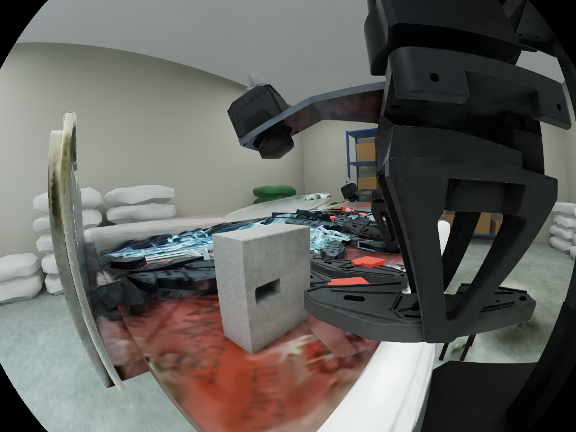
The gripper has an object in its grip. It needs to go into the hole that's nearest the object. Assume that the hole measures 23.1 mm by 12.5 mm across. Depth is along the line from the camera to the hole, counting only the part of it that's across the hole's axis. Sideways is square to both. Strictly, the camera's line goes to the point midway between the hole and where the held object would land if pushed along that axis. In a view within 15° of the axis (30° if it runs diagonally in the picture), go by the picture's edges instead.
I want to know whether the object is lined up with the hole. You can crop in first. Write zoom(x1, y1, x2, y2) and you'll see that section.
zoom(180, 142, 470, 432)
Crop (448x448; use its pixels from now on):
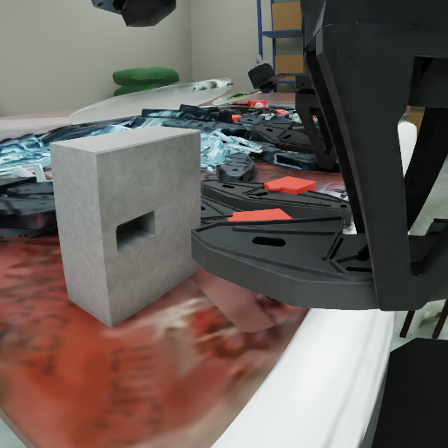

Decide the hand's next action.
Swing the object's back end 9° down in the image and 12° towards the camera, pivoting on its leading end. Turn it 2° clockwise, as seen from its back end. Move the object 0.003 m down in the image. Then push it straight in.

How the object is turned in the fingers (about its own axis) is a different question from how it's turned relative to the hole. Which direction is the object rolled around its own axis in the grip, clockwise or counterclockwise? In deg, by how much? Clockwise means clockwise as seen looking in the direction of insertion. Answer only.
counterclockwise, 1°
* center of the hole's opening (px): (136, 231)
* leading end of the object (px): (191, 242)
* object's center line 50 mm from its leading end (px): (327, 256)
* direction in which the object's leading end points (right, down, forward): [-0.91, 0.00, 0.42]
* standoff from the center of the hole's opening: 0.027 m
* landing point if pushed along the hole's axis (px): (139, 225)
